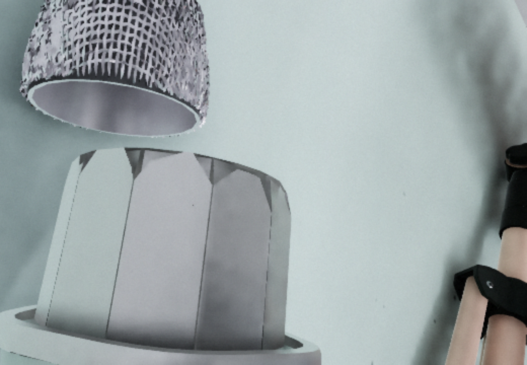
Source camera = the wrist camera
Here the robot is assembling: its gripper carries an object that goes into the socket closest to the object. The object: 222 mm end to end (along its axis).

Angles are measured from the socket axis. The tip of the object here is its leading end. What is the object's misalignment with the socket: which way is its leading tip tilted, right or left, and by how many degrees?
Right, 3 degrees
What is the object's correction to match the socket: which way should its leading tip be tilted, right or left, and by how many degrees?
Left, 3 degrees
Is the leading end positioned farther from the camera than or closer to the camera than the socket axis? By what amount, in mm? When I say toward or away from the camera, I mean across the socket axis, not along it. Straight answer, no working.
26.0 mm closer
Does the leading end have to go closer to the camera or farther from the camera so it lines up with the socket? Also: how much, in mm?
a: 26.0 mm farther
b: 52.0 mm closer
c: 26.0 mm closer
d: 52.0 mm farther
a
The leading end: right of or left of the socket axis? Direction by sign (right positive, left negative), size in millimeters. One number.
+15.5
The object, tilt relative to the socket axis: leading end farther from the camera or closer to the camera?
farther
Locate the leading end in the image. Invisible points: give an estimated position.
x=181, y=185
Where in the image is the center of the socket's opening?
x=118, y=113
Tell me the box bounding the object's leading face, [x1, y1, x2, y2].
[72, 145, 287, 208]
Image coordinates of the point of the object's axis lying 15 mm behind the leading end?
x=171, y=263
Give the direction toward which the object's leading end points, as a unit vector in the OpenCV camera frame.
[0.11, -0.96, 0.27]
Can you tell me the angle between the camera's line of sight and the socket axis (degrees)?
73
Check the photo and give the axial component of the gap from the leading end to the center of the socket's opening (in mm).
20.6
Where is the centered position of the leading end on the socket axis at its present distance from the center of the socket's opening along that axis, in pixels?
x=109, y=190
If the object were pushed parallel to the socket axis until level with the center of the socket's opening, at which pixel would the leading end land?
x=190, y=85
